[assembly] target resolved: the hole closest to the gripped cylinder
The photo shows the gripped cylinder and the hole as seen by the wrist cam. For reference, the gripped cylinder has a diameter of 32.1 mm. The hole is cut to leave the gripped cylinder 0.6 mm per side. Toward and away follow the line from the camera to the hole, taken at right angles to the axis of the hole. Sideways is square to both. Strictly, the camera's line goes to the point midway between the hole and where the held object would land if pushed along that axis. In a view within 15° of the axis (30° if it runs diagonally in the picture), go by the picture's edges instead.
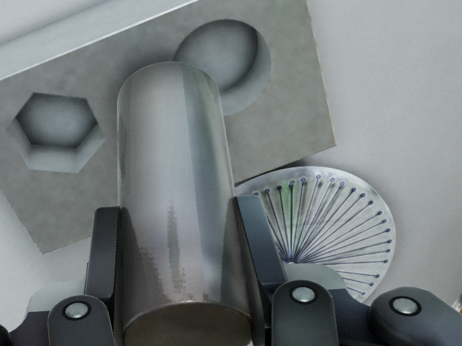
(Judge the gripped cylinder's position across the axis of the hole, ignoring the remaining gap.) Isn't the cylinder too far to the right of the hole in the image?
No

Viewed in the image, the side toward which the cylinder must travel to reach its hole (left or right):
Right

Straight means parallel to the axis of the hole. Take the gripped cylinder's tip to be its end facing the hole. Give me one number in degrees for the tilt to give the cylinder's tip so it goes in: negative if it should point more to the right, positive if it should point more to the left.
+9.4°

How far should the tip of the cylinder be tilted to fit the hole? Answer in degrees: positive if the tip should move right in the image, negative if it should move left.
-9.4°

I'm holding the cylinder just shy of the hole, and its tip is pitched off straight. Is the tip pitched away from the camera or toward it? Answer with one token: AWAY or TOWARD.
TOWARD

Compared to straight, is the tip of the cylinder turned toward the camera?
Yes

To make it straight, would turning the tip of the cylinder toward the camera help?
No
